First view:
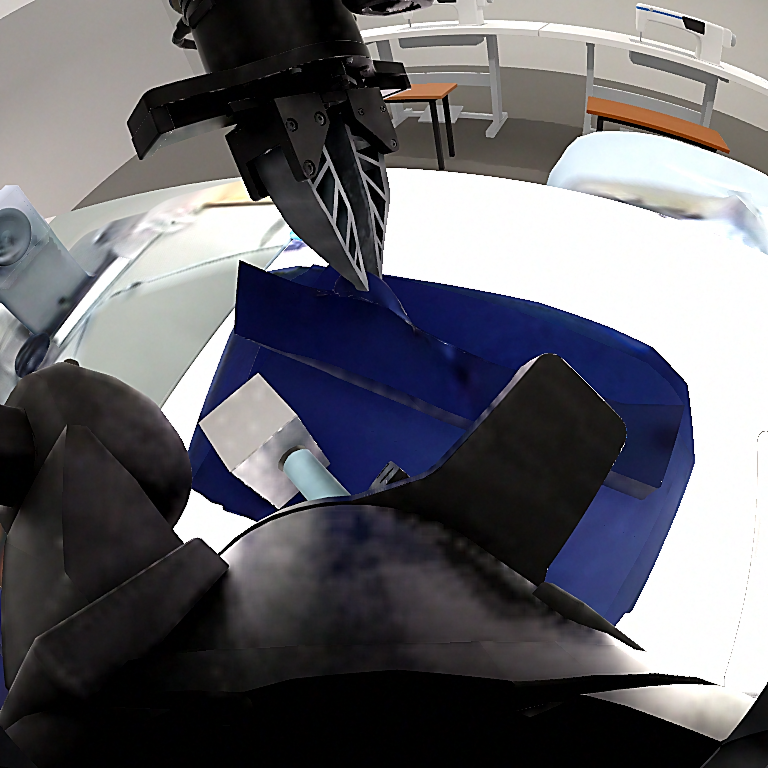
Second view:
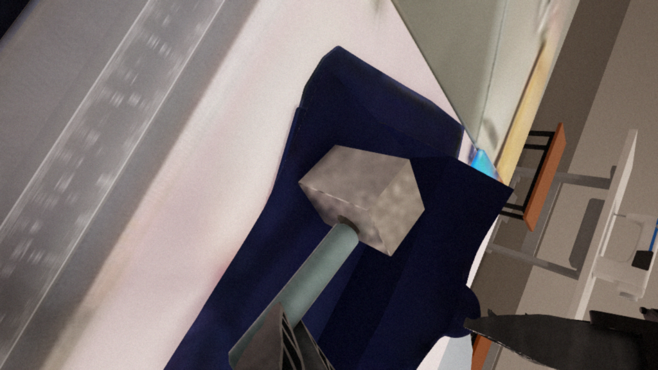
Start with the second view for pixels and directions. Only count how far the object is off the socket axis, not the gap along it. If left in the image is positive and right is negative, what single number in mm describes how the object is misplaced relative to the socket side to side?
-2.3 mm
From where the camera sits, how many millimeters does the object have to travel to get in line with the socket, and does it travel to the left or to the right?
2.3 mm, to the left
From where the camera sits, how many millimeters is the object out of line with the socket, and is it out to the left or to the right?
2.3 mm, to the right
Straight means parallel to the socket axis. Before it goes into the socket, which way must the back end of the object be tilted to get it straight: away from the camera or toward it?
The back end must be tilted 1.8° away from the camera.
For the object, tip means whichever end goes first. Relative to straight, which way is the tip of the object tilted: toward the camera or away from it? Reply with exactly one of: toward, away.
away
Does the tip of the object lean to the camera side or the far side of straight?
It leans to the far side, by 1.8°.
